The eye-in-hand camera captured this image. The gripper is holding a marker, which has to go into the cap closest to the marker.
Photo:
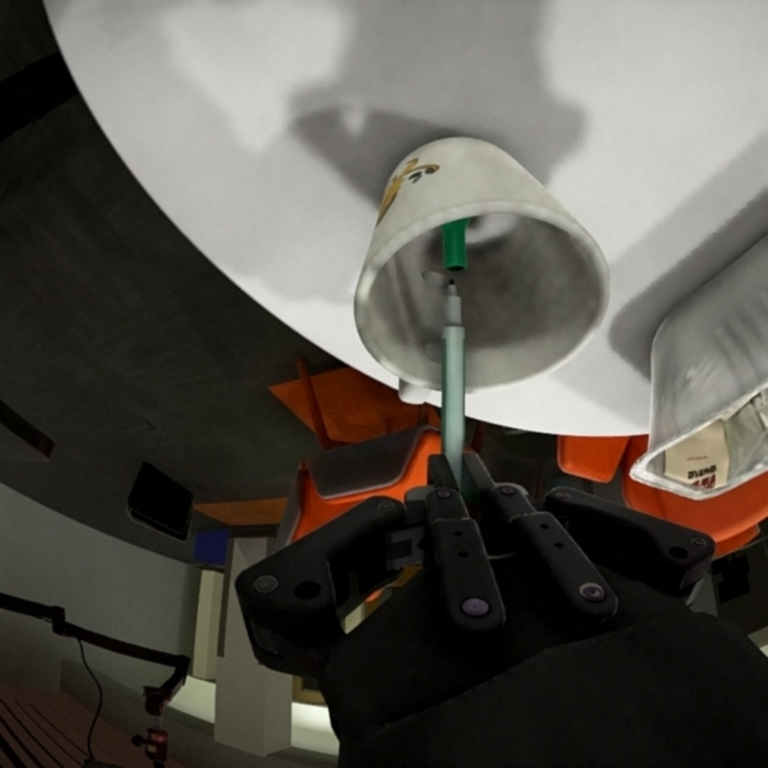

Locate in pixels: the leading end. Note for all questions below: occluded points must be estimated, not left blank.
[451, 278]
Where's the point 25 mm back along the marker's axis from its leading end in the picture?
[453, 336]
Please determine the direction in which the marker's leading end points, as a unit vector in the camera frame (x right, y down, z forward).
[0.00, -1.00, -0.03]
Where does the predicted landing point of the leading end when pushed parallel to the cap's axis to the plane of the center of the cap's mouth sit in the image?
[451, 265]
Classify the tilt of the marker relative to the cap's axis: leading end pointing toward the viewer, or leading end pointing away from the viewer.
toward
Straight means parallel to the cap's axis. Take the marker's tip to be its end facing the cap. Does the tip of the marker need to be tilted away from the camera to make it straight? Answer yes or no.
yes
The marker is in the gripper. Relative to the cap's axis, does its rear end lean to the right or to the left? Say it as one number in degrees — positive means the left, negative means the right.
1
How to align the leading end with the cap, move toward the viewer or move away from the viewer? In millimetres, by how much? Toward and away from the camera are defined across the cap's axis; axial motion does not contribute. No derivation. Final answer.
away, 4 mm
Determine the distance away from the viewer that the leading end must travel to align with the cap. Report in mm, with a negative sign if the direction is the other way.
4
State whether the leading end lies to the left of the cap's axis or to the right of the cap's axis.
left
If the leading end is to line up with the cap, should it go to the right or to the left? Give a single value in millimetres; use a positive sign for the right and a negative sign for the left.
2
